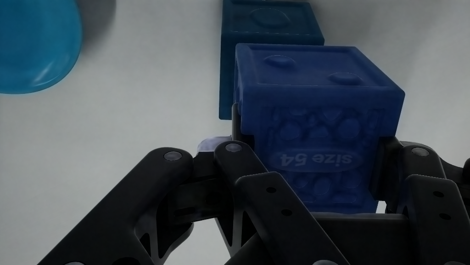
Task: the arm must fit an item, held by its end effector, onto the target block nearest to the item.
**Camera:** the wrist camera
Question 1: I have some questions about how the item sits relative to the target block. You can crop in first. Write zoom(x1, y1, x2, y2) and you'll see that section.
zoom(150, 0, 410, 260)
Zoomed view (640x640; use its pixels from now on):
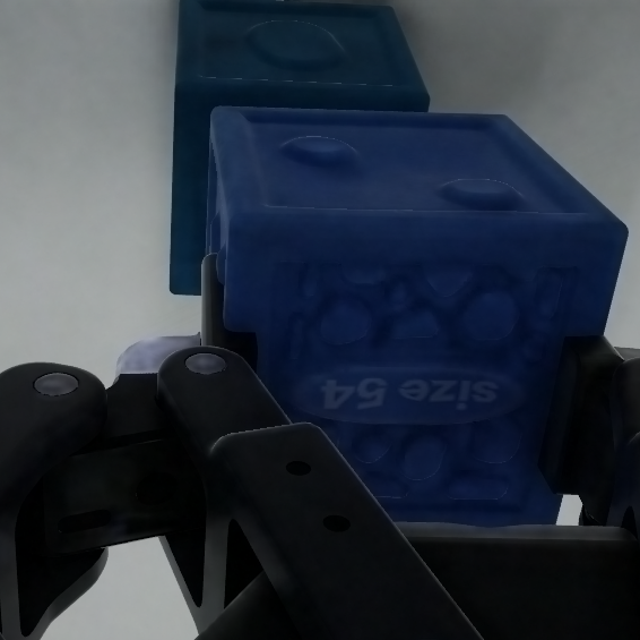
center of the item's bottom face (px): (345, 246)
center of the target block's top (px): (291, 204)
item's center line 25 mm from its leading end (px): (368, 306)
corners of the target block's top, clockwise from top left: (174, 84), (433, 94), (392, 305), (169, 299)
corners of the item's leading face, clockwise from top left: (210, 103), (509, 111), (462, 369), (200, 365)
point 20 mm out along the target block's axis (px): (299, 252)
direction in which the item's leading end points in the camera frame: [-0.03, -0.47, 0.88]
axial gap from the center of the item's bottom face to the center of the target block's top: 3.56 cm
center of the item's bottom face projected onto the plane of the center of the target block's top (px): (325, 157)
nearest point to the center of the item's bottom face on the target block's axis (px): (306, 296)
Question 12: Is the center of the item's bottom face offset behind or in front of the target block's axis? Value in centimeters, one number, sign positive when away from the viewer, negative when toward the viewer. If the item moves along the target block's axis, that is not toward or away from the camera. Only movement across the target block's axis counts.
-0.97
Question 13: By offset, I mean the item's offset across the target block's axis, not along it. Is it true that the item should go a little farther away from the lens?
Yes
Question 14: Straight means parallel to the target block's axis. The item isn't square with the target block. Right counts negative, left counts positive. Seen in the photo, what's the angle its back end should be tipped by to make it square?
3°
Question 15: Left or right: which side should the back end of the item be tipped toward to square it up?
Left
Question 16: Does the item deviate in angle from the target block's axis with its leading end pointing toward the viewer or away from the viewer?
away
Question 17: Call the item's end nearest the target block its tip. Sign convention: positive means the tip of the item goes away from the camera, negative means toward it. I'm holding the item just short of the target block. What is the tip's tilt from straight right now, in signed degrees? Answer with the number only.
8
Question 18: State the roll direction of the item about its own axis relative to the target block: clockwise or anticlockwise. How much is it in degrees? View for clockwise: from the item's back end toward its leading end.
0 degrees
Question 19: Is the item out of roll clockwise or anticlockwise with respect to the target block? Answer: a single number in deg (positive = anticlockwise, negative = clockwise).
0
